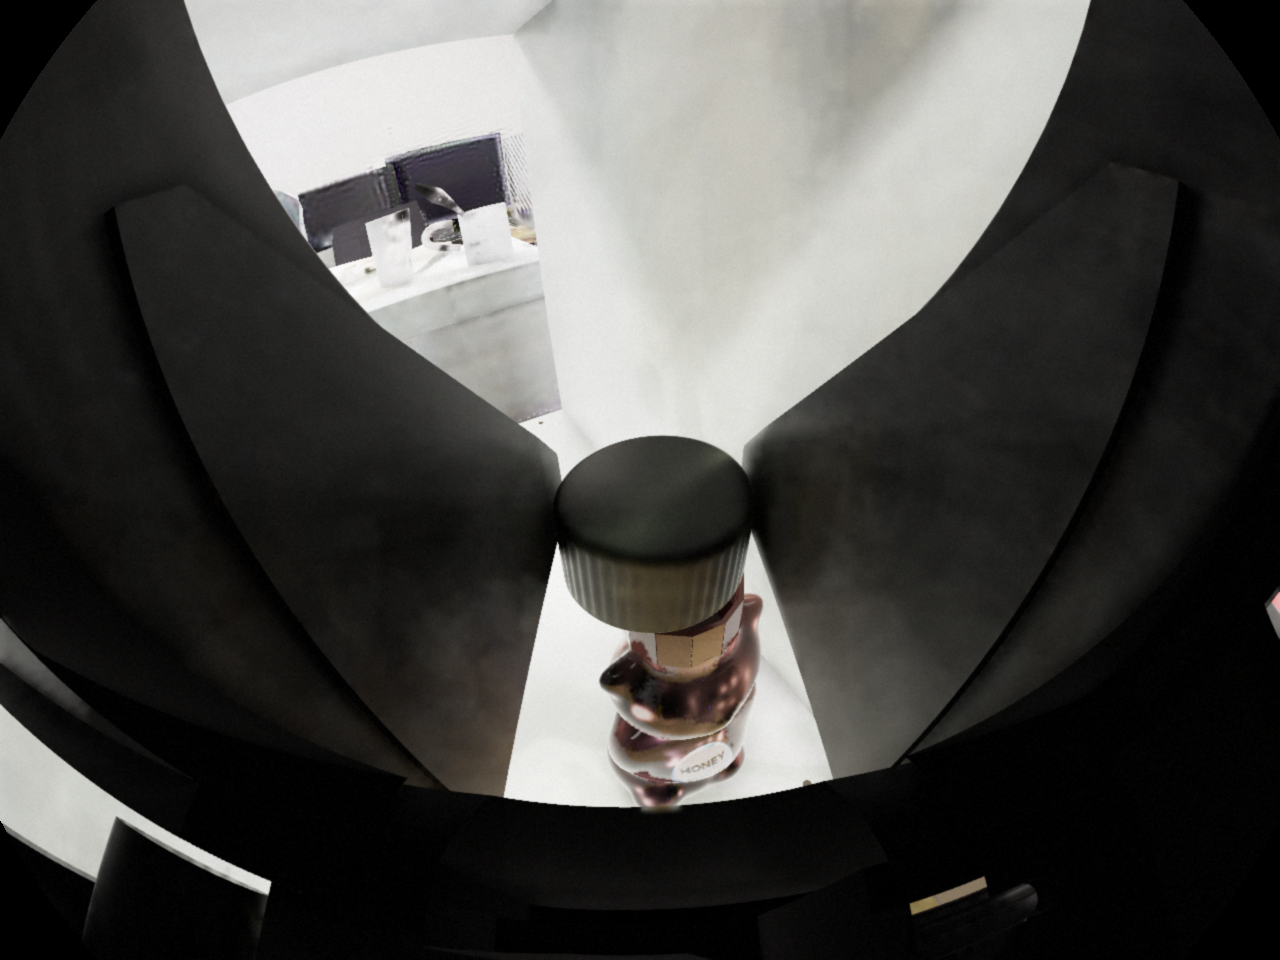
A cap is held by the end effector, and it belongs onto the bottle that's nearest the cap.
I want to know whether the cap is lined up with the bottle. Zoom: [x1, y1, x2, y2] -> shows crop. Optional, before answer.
[510, 400, 950, 840]
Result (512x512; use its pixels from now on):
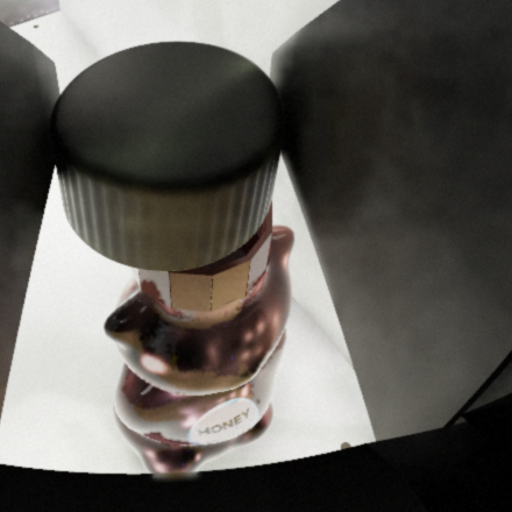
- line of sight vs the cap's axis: 40°
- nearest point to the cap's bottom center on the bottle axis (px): (198, 139)
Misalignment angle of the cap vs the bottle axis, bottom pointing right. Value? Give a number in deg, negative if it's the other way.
-1
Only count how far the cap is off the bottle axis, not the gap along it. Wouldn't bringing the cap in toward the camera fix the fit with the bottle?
No
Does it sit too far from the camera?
No.
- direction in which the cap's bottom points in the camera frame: [0.03, 0.76, 0.65]
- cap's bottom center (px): (167, 183)
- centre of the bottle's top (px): (198, 212)
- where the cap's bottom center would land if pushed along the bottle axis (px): (171, 253)
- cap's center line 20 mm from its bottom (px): (165, 100)
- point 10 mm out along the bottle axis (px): (198, 182)
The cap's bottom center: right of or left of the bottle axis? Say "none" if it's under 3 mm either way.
left
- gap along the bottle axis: 22.4 mm
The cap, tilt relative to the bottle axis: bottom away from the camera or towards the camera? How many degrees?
away, 1°
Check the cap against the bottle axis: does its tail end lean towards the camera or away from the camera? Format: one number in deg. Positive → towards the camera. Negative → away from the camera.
1
